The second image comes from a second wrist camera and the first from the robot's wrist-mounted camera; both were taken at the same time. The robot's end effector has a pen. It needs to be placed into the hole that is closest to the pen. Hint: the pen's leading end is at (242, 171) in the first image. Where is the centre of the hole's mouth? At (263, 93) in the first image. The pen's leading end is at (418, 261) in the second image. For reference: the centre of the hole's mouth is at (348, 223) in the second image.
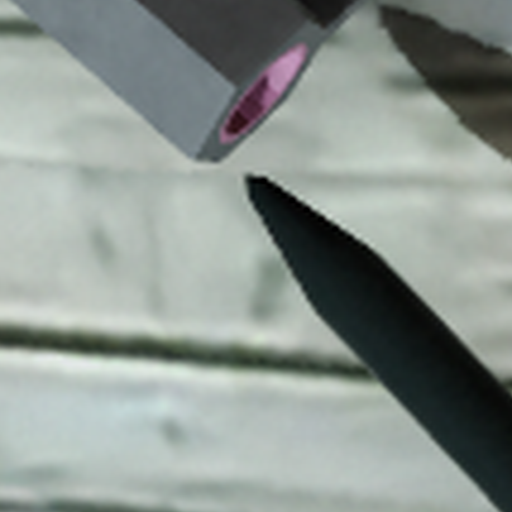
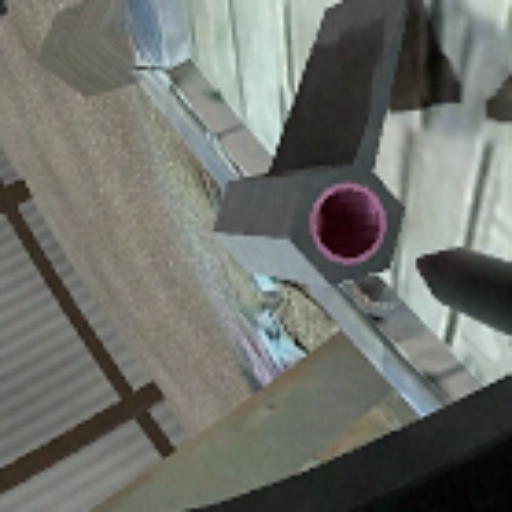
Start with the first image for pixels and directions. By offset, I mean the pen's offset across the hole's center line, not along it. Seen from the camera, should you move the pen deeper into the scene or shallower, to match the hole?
Shallower
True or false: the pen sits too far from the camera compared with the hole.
True
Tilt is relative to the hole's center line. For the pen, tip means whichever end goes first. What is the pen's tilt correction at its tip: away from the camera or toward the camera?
The tip needs 10° toward the camera.
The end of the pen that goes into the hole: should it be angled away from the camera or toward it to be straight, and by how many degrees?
Toward the camera, 10°
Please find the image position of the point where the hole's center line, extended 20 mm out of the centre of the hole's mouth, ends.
(442, 250)
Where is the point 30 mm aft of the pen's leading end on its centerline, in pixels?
(472, 416)
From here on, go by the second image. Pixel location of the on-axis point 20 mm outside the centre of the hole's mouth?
(424, 223)
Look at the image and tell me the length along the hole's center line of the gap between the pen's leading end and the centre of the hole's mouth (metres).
0.0012 m
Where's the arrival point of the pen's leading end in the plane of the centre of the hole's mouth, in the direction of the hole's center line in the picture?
(413, 261)
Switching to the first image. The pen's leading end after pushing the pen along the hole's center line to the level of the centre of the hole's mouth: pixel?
(232, 163)
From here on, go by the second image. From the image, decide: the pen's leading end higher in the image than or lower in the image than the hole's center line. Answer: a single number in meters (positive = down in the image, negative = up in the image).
0.0047
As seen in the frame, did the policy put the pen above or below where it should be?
Below
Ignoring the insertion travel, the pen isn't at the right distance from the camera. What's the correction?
Bring it closer to the camera.
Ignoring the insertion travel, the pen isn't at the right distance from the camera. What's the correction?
Bring it closer to the camera.
